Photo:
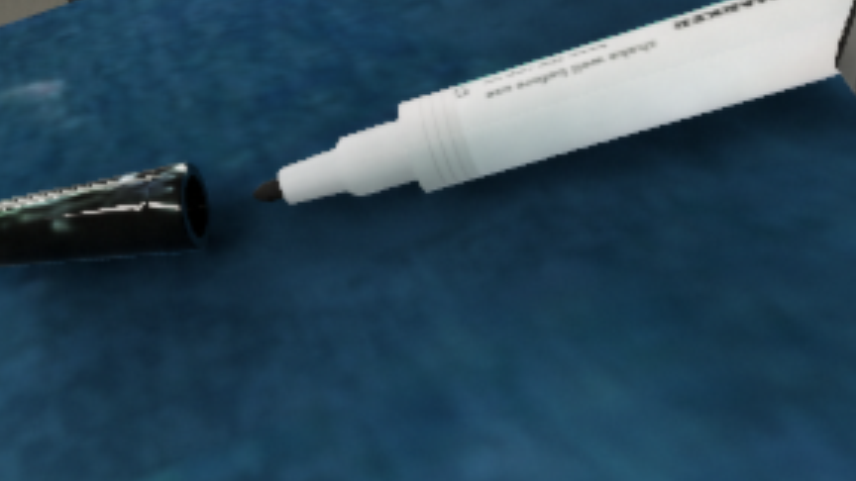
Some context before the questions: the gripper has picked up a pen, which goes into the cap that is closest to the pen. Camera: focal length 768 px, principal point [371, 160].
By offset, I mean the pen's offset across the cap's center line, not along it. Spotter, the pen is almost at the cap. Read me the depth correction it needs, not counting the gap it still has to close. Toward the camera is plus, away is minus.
+3 mm
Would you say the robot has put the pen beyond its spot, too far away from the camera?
Yes
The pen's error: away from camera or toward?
Away from the camera.
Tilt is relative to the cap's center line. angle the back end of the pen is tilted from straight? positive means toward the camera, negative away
+8°
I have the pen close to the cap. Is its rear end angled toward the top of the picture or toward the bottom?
Top
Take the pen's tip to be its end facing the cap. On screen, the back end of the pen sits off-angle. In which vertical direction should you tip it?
Down
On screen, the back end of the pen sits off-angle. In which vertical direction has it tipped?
Up
